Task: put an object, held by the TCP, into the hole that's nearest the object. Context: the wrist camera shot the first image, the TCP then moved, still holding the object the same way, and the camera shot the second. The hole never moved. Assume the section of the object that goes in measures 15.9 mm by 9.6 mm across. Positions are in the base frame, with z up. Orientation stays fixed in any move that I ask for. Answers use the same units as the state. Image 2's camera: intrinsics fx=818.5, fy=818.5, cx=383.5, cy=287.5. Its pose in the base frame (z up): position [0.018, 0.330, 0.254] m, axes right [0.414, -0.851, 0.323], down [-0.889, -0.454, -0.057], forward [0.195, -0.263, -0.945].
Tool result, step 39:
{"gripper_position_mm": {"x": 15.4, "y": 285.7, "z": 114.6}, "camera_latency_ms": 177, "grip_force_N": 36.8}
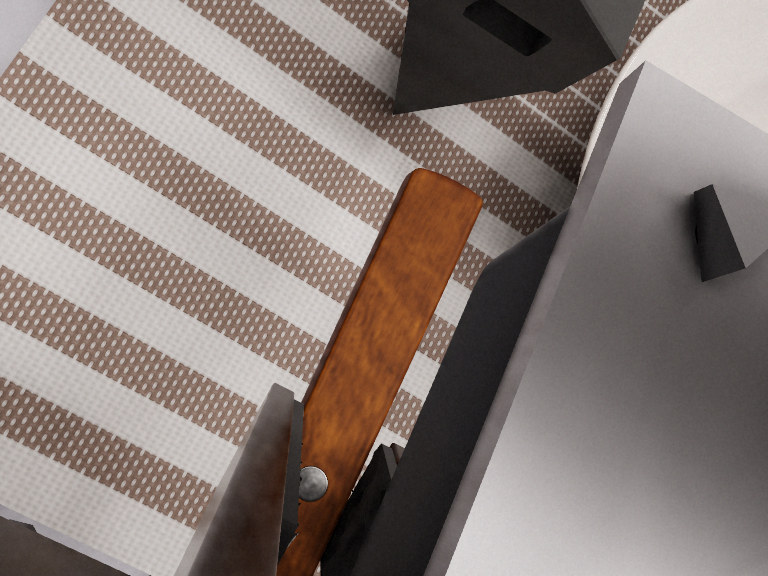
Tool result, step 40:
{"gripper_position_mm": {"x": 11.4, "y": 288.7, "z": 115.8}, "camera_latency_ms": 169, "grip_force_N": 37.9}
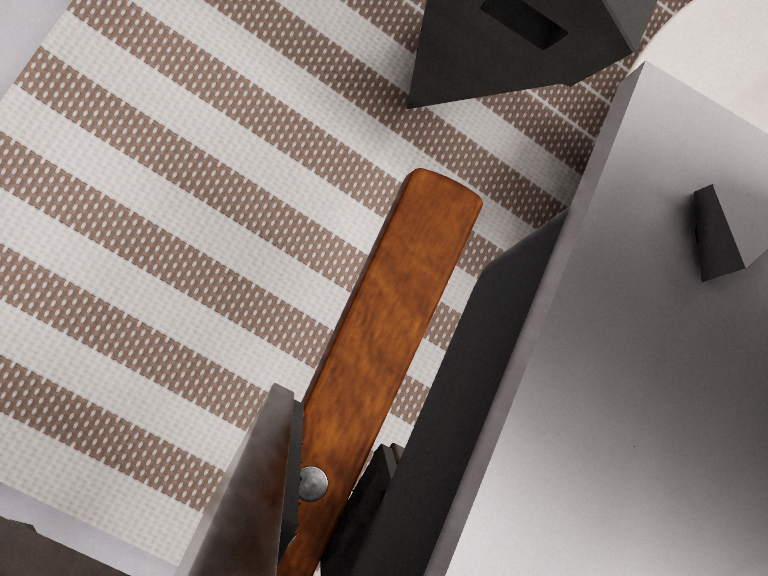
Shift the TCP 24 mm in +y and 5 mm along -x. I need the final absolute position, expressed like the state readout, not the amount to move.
{"x": 6.4, "y": 312.7, "z": 115.8}
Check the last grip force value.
37.9 N
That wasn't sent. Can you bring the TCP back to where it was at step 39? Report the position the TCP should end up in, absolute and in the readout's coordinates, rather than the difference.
{"x": 15.4, "y": 285.7, "z": 114.6}
